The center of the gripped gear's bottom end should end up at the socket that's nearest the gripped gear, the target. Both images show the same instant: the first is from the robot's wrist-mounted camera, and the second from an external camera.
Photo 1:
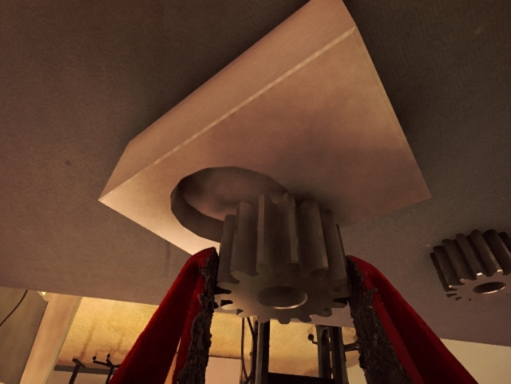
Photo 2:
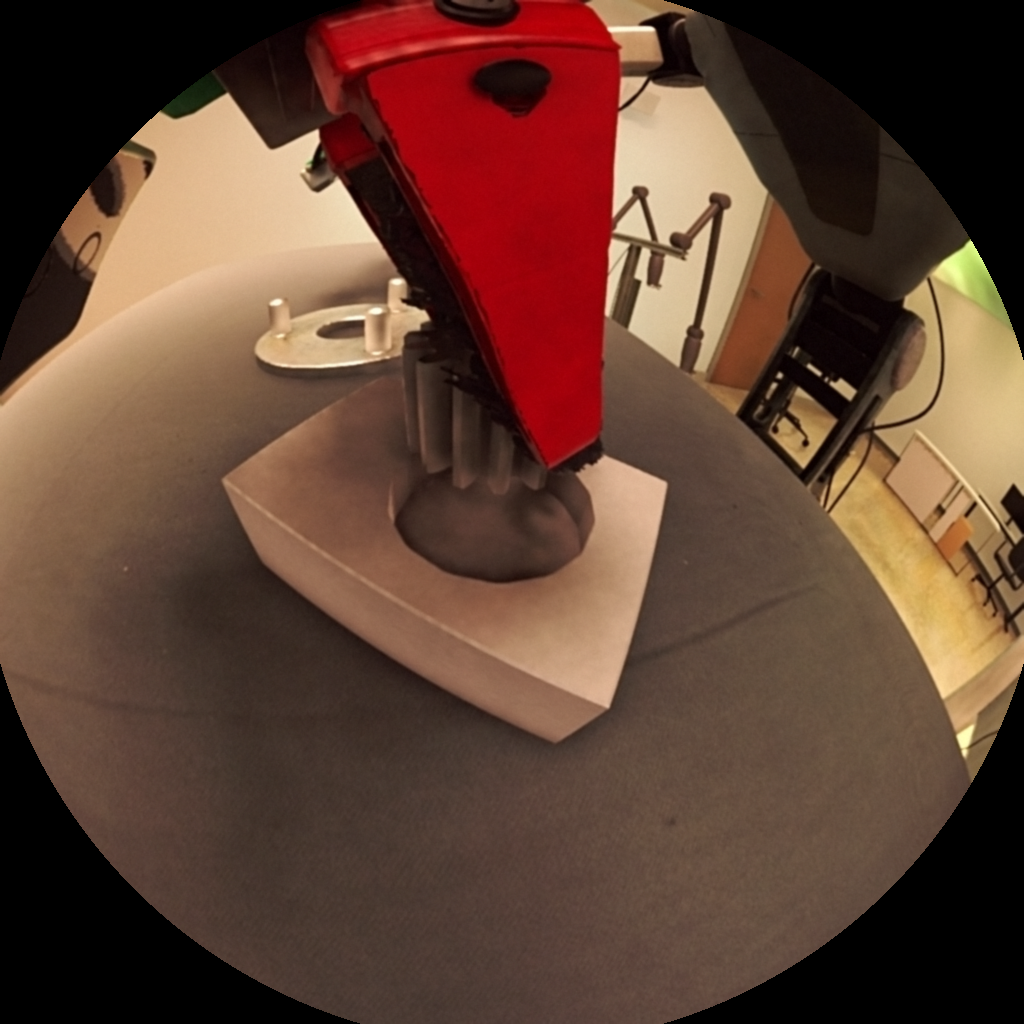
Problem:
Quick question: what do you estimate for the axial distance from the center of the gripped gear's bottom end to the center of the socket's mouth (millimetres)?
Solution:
2 mm
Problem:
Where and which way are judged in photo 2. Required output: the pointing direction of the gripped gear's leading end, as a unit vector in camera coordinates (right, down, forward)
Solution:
[-0.10, 0.69, 0.72]
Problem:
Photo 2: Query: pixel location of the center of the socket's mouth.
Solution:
(493, 494)
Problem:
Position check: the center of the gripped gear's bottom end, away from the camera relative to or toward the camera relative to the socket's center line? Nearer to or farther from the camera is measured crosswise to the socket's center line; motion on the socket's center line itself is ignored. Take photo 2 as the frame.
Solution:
away
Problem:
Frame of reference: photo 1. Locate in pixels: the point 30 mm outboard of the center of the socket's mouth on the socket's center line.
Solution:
(223, 295)
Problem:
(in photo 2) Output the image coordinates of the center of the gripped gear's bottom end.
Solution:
(495, 435)
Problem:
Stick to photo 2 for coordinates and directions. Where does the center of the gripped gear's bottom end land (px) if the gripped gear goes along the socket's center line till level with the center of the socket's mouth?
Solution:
(494, 443)
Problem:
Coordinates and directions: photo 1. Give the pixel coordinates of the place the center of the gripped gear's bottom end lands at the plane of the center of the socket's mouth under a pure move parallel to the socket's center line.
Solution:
(279, 226)
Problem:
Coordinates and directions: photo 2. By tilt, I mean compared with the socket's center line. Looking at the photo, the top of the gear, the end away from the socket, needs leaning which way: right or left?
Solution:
right
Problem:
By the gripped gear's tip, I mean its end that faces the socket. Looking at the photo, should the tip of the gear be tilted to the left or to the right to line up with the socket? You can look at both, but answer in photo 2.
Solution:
To the left.
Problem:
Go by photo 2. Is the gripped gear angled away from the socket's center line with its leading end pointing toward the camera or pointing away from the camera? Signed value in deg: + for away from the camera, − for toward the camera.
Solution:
+2
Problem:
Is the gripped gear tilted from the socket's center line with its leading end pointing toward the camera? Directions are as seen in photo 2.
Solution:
no
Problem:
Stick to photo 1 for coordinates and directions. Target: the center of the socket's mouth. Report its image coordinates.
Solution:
(232, 211)
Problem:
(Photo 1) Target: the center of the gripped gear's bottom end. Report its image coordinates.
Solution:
(279, 232)
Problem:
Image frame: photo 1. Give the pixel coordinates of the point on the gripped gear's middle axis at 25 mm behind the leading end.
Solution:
(281, 297)
